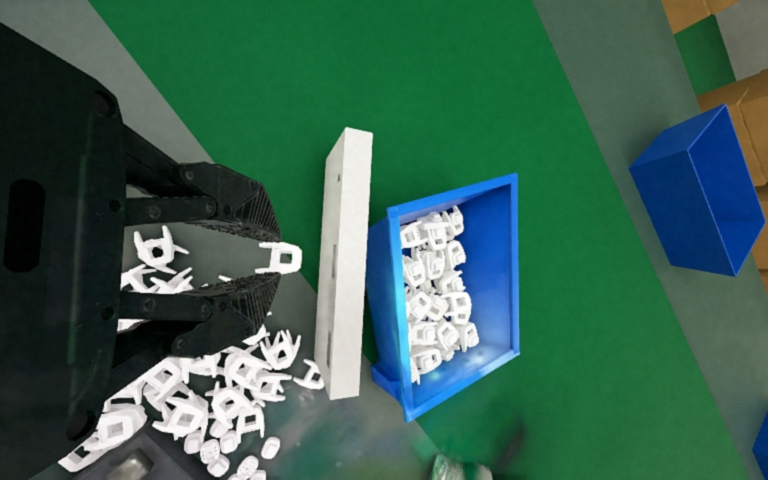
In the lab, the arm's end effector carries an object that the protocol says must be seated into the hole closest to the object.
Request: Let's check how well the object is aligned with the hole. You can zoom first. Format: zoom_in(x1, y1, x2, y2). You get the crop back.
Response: zoom_in(230, 180, 390, 340)
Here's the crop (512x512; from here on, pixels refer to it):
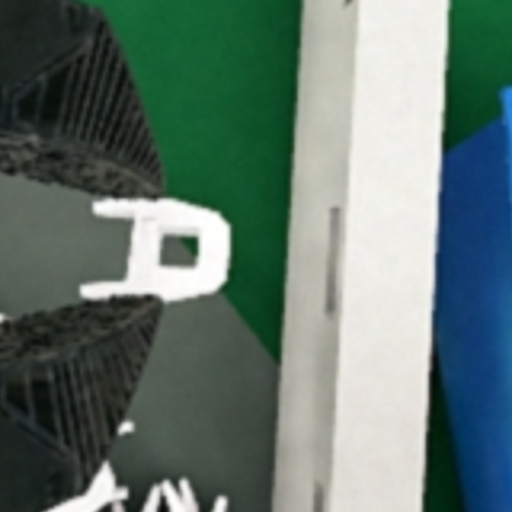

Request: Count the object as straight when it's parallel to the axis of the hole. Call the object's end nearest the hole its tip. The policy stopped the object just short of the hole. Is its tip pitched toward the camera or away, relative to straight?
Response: Its tip is pitched toward the camera.

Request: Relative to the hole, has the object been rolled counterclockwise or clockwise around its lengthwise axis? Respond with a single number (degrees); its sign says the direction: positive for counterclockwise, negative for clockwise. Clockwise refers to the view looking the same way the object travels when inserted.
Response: 17

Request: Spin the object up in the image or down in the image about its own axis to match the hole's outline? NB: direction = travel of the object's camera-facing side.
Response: down

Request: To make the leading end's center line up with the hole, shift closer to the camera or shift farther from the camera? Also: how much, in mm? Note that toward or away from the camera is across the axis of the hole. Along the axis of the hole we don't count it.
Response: Hard to tell from this view: somewhere between 2.0 mm farther and 18.0 mm farther. I'd look again from closer, or from another side.

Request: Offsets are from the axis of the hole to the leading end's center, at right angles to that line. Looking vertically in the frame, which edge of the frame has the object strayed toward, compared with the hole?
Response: The top edge

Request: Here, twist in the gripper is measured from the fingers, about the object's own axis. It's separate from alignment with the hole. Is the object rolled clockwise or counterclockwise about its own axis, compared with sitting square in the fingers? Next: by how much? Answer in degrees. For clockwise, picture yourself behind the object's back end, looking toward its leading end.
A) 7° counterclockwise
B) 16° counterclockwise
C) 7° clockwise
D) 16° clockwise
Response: B

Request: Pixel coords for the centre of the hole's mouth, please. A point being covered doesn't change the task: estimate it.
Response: (332, 262)

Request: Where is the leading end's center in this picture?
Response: (227, 252)

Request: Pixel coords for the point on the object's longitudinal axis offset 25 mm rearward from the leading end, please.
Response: (110, 248)

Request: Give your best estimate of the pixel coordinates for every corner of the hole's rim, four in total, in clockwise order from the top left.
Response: (330, 207), (340, 207), (334, 321), (324, 316)

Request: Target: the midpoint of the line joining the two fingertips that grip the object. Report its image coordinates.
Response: (135, 247)

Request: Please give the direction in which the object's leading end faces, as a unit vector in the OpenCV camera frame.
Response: [0.99, 0.05, 0.15]

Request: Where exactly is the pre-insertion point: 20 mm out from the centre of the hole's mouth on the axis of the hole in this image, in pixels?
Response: (249, 260)

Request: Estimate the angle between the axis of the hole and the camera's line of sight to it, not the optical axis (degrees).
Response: 78°

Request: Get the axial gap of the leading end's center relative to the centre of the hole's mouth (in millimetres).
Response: 26.2 mm

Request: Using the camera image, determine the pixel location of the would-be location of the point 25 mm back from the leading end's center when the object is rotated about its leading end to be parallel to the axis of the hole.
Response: (106, 248)

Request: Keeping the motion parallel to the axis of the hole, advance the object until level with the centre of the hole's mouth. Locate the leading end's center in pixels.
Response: (342, 256)
